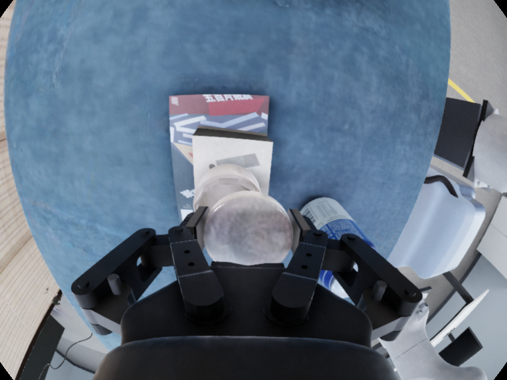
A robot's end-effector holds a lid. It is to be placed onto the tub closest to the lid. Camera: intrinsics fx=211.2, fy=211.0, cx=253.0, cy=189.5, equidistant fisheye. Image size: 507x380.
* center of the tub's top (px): (228, 214)
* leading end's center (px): (247, 230)
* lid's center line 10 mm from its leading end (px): (247, 238)
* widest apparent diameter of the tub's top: 68 px
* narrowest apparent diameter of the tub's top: 58 px
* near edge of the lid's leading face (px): (247, 190)
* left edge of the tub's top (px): (193, 215)
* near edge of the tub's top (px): (225, 182)
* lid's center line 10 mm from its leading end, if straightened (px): (249, 240)
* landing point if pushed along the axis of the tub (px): (246, 216)

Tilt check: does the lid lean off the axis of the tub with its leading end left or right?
right

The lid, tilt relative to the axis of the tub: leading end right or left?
right

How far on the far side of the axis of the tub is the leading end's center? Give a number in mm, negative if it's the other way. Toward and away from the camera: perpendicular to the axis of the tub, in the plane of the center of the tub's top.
3.0

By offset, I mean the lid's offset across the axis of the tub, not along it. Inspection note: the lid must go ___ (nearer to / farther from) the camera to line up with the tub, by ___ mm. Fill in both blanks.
Nearer to, 3.0 mm

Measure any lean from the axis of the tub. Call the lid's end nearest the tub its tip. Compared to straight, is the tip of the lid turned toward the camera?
No

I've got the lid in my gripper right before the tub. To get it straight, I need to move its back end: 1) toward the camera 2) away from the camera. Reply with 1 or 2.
2

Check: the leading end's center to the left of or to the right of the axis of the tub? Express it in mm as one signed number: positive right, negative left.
13.6
